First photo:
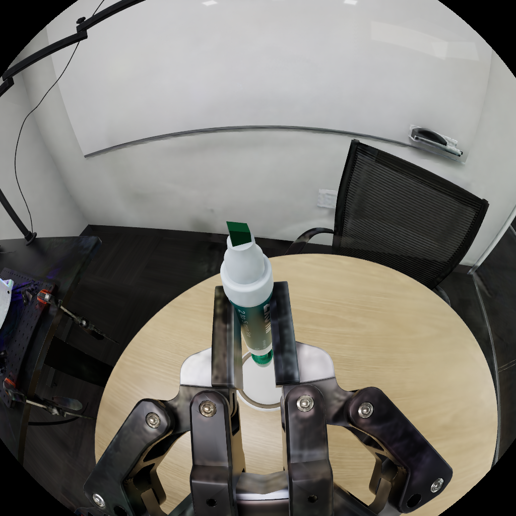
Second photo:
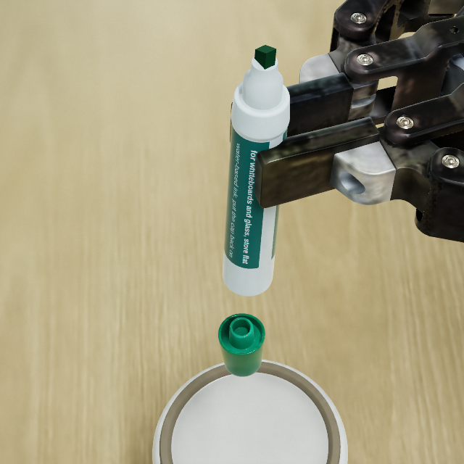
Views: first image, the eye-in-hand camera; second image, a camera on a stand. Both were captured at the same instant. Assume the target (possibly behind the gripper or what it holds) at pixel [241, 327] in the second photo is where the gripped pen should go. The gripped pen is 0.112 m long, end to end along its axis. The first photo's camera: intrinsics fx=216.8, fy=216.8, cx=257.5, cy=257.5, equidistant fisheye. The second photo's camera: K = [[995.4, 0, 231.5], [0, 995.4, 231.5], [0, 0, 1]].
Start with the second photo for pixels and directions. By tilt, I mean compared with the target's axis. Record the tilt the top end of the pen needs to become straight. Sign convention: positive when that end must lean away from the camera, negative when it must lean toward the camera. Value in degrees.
-2°

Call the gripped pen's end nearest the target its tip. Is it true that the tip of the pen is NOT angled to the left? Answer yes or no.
no

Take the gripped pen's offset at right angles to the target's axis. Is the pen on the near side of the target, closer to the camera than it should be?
No

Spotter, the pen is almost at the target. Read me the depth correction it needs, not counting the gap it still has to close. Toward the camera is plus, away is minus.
+1.1 mm

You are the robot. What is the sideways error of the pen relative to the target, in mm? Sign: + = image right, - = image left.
+3.0 mm
